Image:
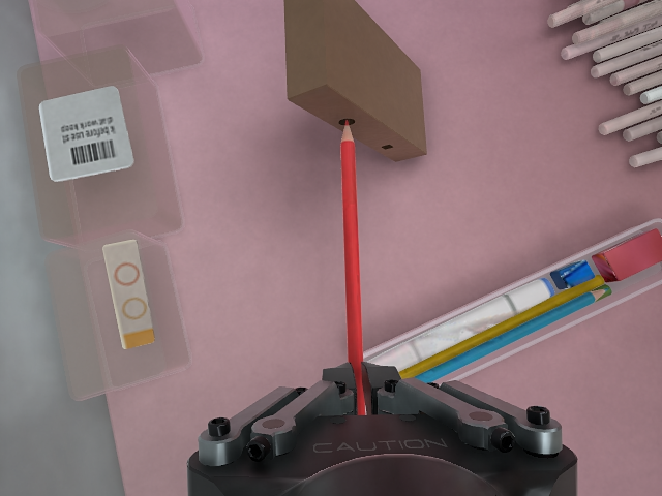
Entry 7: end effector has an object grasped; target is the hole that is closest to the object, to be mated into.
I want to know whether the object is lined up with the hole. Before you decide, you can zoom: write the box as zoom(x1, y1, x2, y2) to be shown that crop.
zoom(290, 80, 400, 190)
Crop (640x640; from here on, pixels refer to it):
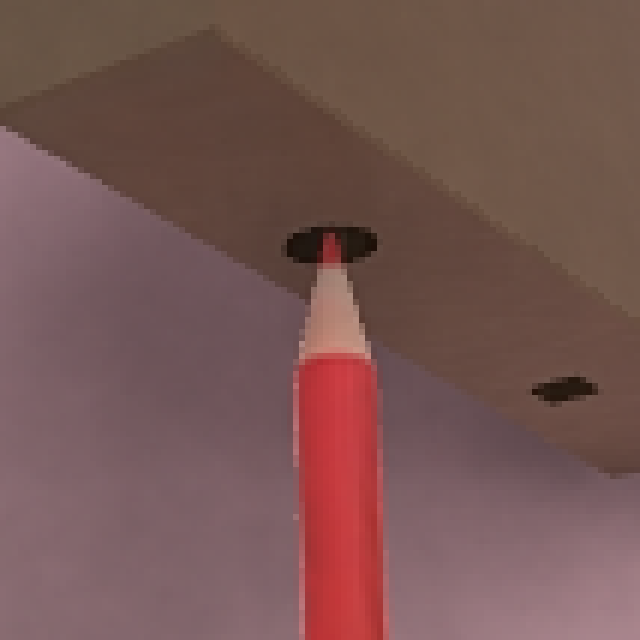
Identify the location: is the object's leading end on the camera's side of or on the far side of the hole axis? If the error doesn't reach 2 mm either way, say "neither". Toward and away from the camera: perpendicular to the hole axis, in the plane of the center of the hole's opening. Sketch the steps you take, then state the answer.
Leading end at (330, 235), hole at (331, 245)
Gap along the axis ≈ 1.9 mm
Pushed straight in, it lands at (329, 215)
Its miss has a component of 30.0 px towards the camera
Scale that way ≈ 4.5 px/mm
Offset = 30.0 / 4.5 = 6.7 mm
Final answer: Camera's side
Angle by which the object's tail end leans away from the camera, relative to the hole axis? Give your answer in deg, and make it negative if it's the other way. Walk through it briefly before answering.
Leading end at (330, 235)
30 mm back along its center line: (341, 545)
If it were straight, that would be at (346, 549)
The difference has a component of 4.0 px towards the camera
At about 3.36 px/mm, that's 4.0 / 3.36 = 1.2 mm
Its tail end leans asin(1.2 / 30) = 2° that way, so its leading end points away from the camera
Final answer: -2
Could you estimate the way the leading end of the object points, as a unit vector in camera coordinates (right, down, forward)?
[-0.03, -0.98, 0.19]
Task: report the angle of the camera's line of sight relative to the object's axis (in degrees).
64 deg
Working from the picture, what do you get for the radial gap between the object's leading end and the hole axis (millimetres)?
6.7 mm
